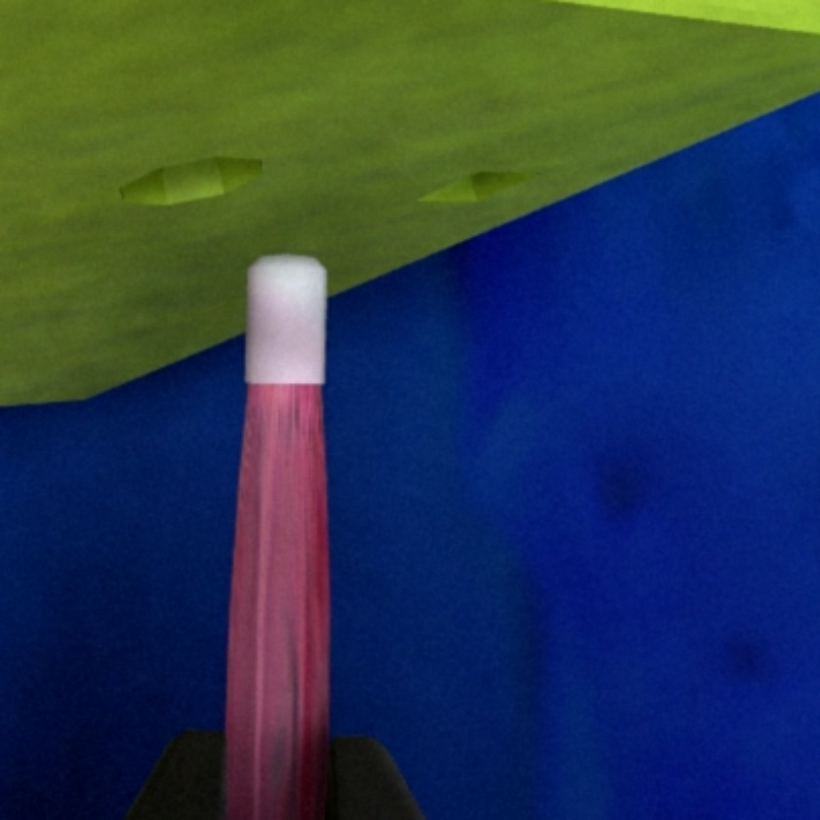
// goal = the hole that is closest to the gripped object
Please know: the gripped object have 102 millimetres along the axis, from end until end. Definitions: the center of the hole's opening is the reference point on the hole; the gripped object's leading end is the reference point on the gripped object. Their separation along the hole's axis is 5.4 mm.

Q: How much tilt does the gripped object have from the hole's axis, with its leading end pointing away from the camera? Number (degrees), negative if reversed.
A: -9.7
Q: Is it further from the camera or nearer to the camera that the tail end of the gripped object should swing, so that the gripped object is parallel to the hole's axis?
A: Nearer
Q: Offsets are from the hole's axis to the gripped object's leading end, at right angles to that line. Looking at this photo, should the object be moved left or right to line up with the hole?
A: It should be moved left.
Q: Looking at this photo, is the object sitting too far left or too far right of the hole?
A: It's sitting too far right.
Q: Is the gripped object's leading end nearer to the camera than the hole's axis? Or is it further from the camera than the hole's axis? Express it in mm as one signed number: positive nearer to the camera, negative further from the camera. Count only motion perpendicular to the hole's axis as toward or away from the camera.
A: -2.2
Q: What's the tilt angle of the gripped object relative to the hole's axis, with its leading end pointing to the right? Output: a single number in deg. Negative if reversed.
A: 12.9
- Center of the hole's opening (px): [191, 181]
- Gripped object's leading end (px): [287, 254]
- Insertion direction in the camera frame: [-0.19, -0.96, 0.18]
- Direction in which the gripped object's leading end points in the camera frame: [0.02, -1.00, 0.01]
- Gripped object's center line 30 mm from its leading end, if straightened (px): [385, 722]
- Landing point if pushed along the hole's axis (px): [270, 174]
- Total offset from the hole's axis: 5.6 mm
